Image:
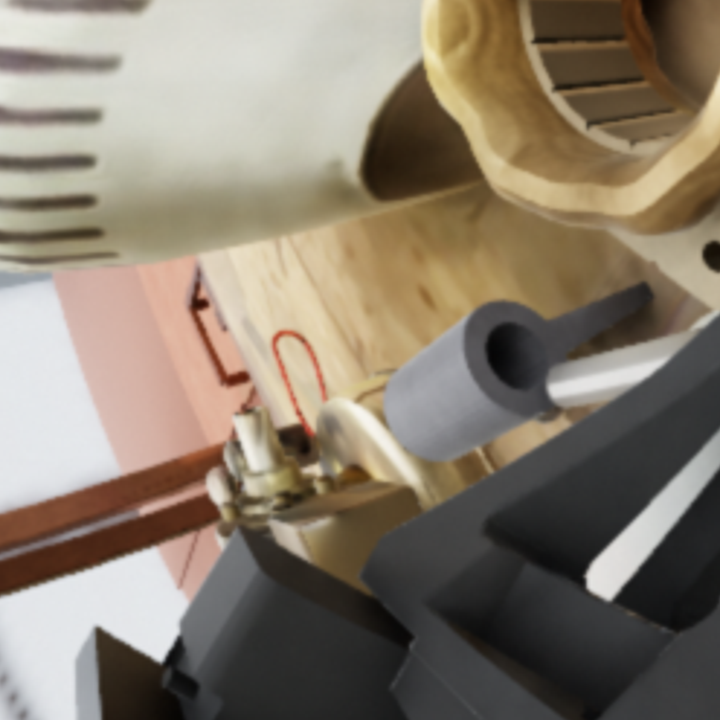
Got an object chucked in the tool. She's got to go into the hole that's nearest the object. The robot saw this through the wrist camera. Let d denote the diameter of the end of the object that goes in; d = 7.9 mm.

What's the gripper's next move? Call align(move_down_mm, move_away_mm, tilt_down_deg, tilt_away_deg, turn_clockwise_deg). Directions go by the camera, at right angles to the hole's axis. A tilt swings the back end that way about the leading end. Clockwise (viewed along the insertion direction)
align(-8.5, -3.3, -11, 1, 0)
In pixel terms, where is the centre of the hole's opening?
(517, 356)
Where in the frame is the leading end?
(559, 386)
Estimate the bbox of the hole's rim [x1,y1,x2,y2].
[485, 322, 548, 390]
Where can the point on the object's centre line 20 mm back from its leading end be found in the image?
(639, 369)
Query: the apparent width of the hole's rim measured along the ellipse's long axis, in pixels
74 px
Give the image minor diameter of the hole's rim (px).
56 px
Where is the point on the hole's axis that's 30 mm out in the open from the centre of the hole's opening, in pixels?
(620, 288)
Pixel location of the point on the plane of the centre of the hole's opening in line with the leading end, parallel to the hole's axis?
(555, 389)
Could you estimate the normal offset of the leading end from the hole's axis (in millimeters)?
9.1 mm
